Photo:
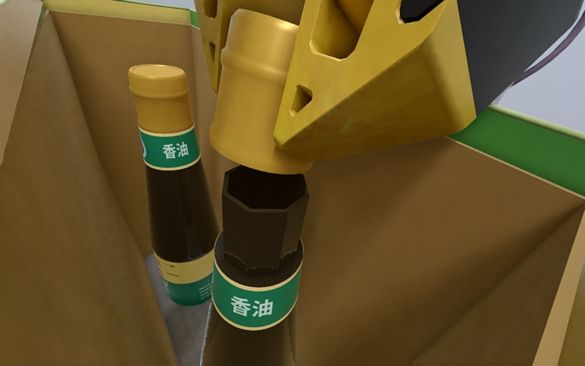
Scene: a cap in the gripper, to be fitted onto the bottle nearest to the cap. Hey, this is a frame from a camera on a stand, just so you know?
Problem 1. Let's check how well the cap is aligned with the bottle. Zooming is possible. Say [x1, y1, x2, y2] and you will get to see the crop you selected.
[130, 0, 410, 280]
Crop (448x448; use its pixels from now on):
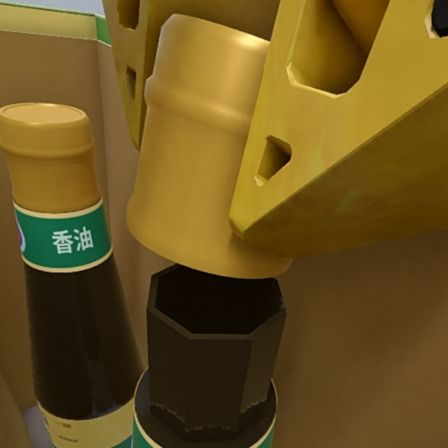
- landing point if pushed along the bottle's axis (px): [210, 268]
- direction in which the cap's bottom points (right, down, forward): [-0.30, 0.85, 0.44]
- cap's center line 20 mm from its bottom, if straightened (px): [219, 135]
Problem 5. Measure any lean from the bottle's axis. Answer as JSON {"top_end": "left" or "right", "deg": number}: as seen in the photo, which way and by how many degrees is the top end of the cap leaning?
{"top_end": "right", "deg": 10}
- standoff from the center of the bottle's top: 8 mm
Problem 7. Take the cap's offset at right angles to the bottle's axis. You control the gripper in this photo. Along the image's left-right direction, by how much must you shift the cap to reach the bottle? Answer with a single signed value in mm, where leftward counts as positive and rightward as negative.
-2 mm
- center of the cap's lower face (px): [212, 237]
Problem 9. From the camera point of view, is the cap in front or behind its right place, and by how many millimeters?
Behind, 8 mm
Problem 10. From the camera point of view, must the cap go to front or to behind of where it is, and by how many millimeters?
To front, 8 mm
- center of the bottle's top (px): [218, 293]
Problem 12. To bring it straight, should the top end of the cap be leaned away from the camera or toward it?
Lean it 9 degrees toward the camera.
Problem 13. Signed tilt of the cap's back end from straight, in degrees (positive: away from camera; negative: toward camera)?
+9°
